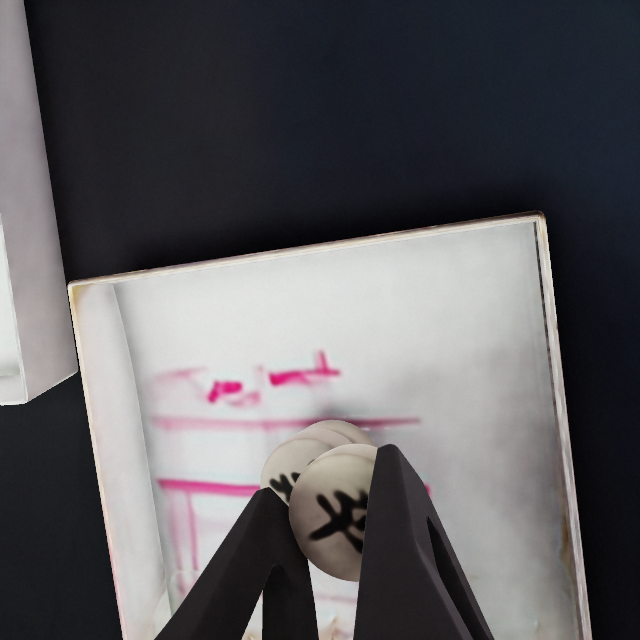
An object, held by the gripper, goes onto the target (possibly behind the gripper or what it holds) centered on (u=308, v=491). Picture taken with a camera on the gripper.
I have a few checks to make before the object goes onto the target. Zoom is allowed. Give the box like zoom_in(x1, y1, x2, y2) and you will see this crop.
zoom_in(220, 280, 580, 640)
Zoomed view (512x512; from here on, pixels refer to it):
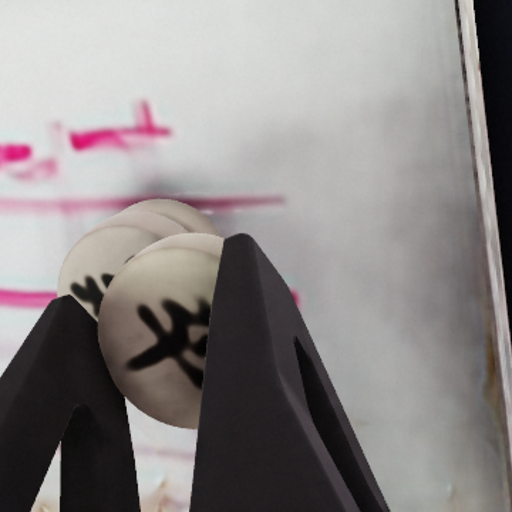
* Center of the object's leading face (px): (200, 317)
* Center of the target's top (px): (126, 300)
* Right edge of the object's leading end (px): (287, 327)
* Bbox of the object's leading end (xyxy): [119, 231, 287, 402]
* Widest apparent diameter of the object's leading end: 178 px
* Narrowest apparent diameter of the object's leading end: 160 px
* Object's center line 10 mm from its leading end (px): (183, 338)
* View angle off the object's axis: 23.1 degrees

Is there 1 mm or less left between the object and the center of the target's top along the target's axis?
No
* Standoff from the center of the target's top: 13.5 mm
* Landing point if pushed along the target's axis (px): (219, 287)
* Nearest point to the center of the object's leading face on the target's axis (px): (100, 330)

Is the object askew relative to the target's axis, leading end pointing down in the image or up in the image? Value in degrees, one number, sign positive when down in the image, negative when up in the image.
3.4

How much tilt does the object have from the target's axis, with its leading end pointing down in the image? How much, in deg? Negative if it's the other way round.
3.4

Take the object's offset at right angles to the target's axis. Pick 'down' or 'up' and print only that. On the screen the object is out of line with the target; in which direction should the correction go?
down

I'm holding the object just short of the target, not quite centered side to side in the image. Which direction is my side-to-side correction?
Leftward.

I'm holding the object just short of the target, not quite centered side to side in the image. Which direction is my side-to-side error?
Rightward.
